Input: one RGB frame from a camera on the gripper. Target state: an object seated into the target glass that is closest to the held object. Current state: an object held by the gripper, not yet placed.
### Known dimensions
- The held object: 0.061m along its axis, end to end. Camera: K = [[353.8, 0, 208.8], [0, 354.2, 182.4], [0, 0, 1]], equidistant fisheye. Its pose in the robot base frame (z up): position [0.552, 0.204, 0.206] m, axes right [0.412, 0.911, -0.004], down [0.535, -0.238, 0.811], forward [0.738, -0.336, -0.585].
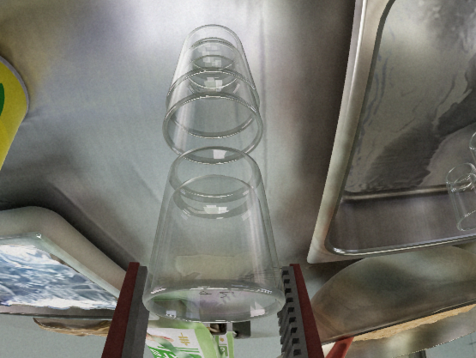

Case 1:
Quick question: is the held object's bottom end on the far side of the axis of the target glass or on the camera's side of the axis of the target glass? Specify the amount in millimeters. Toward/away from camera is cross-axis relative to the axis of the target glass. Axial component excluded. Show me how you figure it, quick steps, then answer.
Leading end at (214, 173), target glass at (212, 133)
Gap along the axis ≈ 30.7 mm
Pushed straight in, it lands at (214, 124)
Its miss has a component of 9.6 px towards the camera
Scale that way ≈ 1.39 px/mm
Offset = 9.6 / 1.39 = 6.9 mm
Answer: Camera's side, 6.9 mm

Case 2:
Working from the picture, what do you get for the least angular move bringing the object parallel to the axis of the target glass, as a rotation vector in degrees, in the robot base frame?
[-1, -1, 0]

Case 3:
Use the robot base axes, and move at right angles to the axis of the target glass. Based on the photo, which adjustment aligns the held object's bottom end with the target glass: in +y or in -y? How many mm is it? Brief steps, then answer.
Move right ≈ -0.8 mm, along [0.40, 0.92, 0.00]
Move away from the camera ≈ 6.9 mm, along [0.92, -0.40, 0.00]
y: -0.8 × 0.92 + 6.9 × -0.4 = -3.5 mm
Answer: -y, 3.5 mm

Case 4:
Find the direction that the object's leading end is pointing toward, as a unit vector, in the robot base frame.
[-0.02, 0.01, -1.00]

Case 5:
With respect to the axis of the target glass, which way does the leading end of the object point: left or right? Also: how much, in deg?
0 degrees
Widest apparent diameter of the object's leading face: 90 px
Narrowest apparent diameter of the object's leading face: 54 px
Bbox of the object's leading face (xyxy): [169, 143, 259, 197]
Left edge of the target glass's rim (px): (166, 134)
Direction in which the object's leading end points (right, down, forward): [0.01, -0.82, 0.57]
